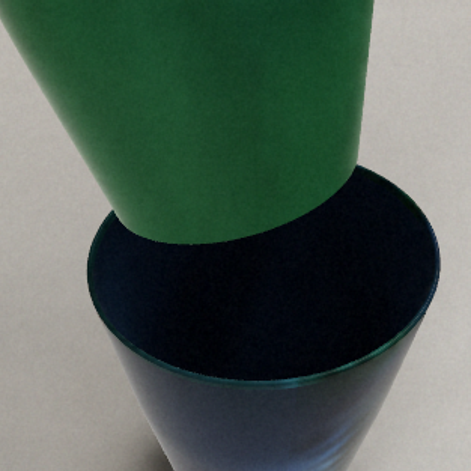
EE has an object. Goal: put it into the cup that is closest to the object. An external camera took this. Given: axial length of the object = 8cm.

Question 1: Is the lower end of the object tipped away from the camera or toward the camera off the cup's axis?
toward
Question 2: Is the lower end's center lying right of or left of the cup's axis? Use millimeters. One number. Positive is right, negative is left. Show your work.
Lower end at (231, 173), cup at (256, 251)
Gap along the axis ≈ 20.9 mm
Pushed straight in, it lands at (232, 248)
Its miss has a component of 23.7 px left
Scale that way ≈ 4.41 px/mm
Offset = 23.7 / 4.41 = 5.4 mm
So: -5.4
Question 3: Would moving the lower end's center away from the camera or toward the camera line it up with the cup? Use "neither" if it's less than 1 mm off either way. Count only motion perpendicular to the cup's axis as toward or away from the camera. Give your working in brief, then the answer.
Lower end at (231, 173), cup at (256, 251)
Gap along the axis ≈ 20.9 mm
Pushed straight in, it lands at (232, 248)
Its miss has a component of 4.1 px away from the camera
Scale that way ≈ 2.92 px/mm
Offset = 4.1 / 2.92 = 1.4 mm
So: toward
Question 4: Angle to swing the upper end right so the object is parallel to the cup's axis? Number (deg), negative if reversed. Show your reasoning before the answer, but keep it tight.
Lower end at (231, 173)
30 mm back along its center line: (201, 35)
If it were straight, that would be at (228, 40)
The difference has a component of 28.1 px left
At about 5.39 px/mm, that's 28.1 / 5.39 = 5.2 mm
Its upper end leans asin(5.2 / 30) = 10° that way, so its lower end points right
So: +10
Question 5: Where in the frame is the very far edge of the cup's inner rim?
(254, 150)
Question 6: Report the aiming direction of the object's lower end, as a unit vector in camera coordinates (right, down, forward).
[0.30, 0.72, 0.62]
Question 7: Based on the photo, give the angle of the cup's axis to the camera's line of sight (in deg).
48
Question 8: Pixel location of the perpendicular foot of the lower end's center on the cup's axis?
(257, 176)
